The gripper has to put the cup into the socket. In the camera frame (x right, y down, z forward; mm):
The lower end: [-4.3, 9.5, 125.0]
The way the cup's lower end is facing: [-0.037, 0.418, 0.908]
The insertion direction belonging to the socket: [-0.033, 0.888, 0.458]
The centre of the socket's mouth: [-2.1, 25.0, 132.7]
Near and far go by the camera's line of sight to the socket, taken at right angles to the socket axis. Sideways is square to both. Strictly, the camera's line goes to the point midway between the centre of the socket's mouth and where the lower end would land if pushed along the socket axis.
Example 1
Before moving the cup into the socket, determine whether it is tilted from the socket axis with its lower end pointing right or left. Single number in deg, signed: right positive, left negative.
-0.4

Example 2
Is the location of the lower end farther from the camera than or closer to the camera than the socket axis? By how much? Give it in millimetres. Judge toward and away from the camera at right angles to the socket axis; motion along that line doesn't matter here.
0.3 mm farther

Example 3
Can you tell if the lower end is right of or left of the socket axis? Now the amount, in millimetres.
2.8 mm left

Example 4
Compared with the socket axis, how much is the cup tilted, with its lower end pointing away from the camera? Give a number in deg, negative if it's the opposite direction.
38.0
